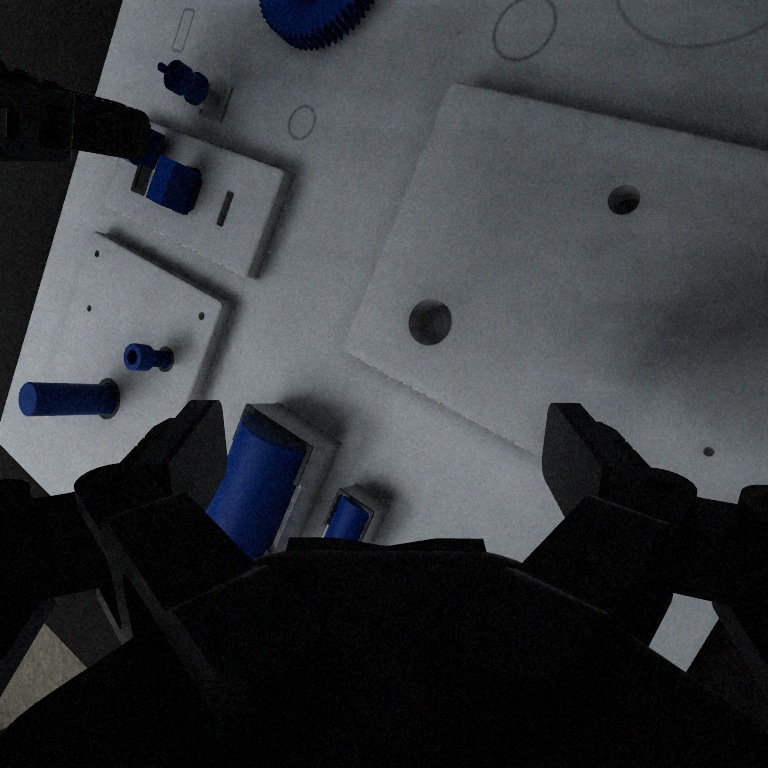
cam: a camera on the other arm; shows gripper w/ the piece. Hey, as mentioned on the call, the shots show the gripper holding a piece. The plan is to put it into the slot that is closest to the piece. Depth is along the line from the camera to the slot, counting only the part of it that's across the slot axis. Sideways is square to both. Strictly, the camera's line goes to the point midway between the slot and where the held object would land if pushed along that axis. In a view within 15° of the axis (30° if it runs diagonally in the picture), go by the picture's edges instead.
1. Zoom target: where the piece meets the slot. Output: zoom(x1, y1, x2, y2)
zoom(110, 90, 230, 210)
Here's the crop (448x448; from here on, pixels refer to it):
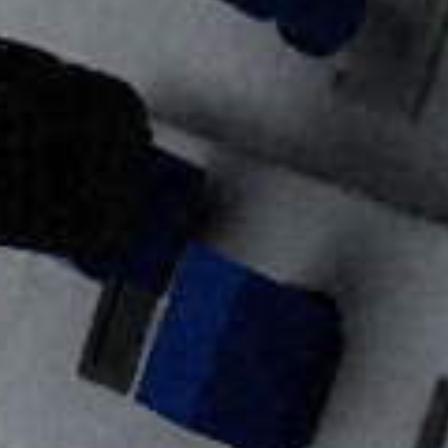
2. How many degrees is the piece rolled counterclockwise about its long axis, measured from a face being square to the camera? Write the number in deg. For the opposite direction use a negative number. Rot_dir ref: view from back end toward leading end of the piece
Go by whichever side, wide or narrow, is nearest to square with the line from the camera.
0
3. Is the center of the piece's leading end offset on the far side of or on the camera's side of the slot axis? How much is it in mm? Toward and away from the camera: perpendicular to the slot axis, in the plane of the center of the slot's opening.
camera's side, 8 mm
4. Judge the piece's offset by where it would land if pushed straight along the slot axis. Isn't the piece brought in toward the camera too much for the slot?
Yes
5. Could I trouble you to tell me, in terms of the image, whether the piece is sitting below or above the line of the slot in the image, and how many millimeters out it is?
Above, 12 mm
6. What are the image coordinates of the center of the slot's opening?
(126, 303)
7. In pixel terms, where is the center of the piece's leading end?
(172, 228)
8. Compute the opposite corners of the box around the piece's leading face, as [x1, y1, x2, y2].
[137, 158, 207, 299]
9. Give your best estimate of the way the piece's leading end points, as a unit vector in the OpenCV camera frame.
[0.51, 0.03, 0.86]
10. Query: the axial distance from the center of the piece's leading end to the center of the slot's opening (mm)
2 mm
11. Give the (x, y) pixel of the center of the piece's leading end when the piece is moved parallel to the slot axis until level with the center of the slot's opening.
(187, 236)
